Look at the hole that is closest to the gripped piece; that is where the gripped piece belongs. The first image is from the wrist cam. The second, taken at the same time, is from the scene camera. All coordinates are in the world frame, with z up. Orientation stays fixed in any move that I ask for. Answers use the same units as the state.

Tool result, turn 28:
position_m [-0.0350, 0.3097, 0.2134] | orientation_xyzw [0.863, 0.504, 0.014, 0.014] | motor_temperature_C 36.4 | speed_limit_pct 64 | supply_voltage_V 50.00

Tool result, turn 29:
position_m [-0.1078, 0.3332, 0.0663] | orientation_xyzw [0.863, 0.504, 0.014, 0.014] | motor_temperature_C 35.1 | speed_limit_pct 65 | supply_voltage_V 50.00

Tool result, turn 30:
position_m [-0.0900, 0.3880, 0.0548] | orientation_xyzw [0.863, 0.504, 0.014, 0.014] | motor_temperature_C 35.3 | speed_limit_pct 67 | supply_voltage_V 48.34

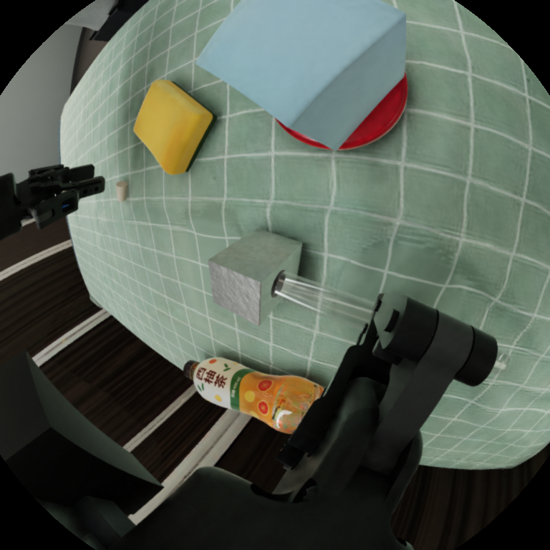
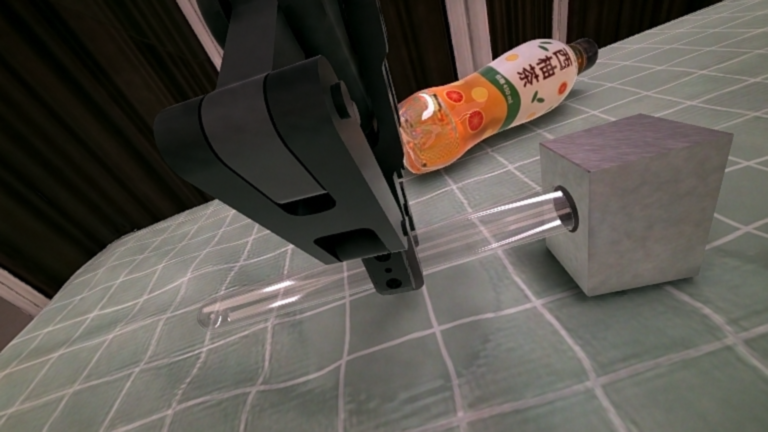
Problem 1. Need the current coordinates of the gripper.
[-0.0900, 0.3880, 0.0548]

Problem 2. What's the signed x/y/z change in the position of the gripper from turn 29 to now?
[0.0178, 0.0548, -0.0115]

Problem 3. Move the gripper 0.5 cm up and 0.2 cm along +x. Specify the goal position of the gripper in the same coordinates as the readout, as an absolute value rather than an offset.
[-0.0880, 0.3880, 0.0598]
